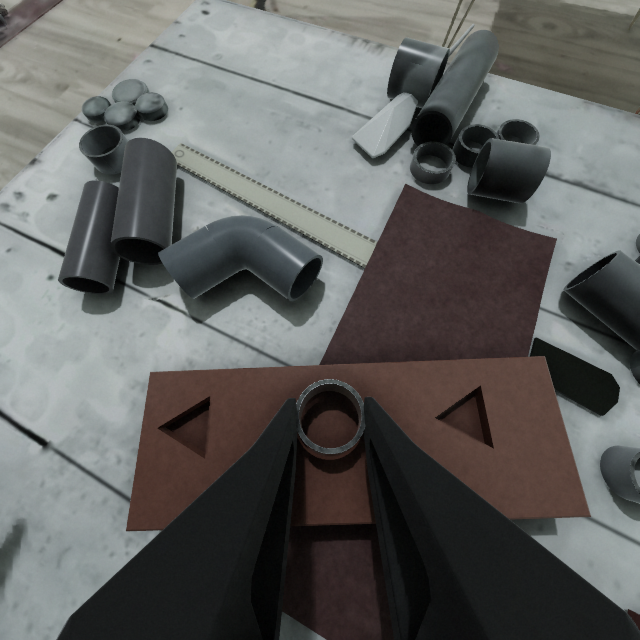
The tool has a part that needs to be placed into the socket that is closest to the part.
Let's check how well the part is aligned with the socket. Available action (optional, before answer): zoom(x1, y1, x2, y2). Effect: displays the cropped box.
zoom(270, 360, 400, 490)
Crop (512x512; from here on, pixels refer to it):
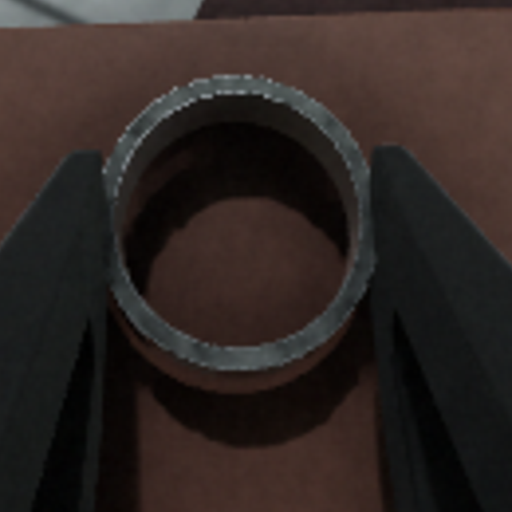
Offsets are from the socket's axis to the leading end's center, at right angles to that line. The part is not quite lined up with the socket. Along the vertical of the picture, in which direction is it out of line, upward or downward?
Upward
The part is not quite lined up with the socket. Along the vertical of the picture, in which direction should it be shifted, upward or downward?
Downward
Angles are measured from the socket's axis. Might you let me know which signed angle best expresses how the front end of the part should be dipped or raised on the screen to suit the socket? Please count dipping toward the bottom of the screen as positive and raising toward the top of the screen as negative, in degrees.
-11°
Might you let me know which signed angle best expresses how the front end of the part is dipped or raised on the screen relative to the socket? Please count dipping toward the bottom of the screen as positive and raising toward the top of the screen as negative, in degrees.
+11°
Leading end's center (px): [235, 234]
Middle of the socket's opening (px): [233, 243]
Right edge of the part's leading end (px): [366, 234]
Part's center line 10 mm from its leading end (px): [236, 215]
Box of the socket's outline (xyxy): [98, 105, 368, 392]
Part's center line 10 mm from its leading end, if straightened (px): [236, 236]
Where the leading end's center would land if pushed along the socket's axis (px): [235, 233]
